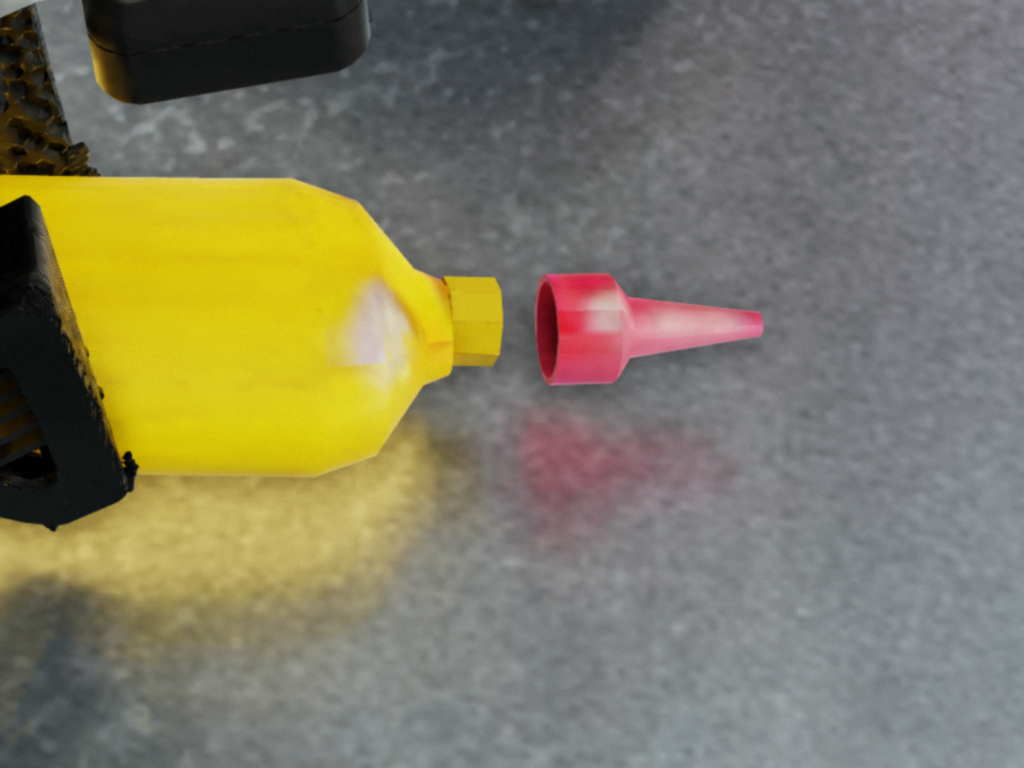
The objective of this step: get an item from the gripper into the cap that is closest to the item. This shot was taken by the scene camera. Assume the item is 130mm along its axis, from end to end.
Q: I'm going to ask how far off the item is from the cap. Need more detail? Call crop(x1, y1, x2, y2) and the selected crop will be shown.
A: crop(240, 160, 630, 550)
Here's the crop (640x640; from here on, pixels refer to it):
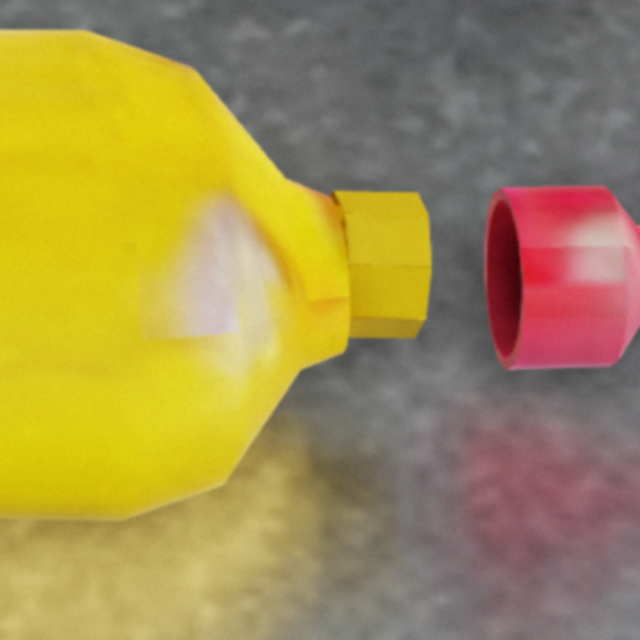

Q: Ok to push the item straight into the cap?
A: Not yet. Swing the item's rear end 2° down in the image, pivoting on its leading end. Move the item 2 mm down in the image and 2 mm closer to the camera. Then slide it straight in.
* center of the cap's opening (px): [505, 278]
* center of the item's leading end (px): [416, 265]
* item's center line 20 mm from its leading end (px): [230, 262]
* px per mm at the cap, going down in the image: 9.5
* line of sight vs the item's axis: 78°
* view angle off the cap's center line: 79°
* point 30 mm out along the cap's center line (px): [225, 285]
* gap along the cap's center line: 9 mm
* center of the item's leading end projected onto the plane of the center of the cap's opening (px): [502, 263]
